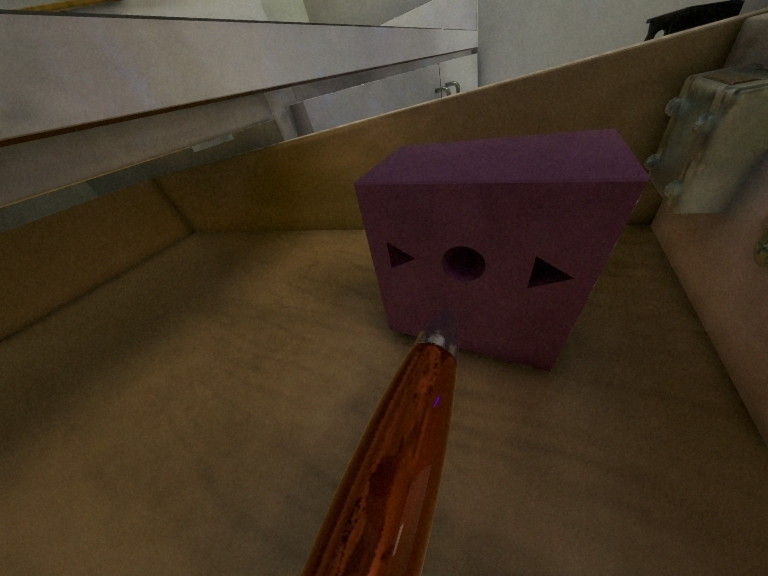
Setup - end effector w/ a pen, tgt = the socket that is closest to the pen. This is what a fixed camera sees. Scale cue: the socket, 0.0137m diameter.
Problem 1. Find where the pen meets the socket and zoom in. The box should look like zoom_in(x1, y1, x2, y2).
zoom_in(240, 90, 570, 420)
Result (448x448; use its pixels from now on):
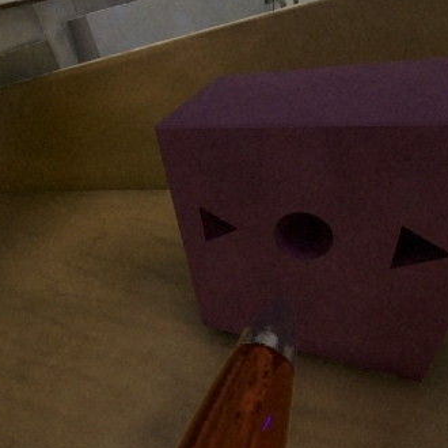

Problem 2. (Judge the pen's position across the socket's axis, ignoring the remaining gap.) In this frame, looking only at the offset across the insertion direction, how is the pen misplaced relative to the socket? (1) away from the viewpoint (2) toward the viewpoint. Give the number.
2

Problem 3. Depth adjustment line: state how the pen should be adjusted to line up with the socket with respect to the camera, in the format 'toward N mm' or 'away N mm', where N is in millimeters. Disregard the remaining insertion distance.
away 1.8 mm

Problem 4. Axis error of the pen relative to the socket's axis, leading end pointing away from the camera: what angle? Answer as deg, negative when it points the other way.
6.2

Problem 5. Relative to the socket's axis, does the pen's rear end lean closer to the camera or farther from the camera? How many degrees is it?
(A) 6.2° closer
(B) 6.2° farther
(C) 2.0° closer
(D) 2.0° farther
A
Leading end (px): (283, 302)
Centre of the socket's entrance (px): (302, 237)
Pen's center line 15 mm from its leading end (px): (261, 364)
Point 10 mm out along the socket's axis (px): (291, 264)
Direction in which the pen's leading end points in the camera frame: [0.41, -0.58, 0.71]
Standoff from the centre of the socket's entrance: 22.4 mm
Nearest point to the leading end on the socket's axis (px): (276, 306)
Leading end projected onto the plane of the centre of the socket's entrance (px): (308, 232)
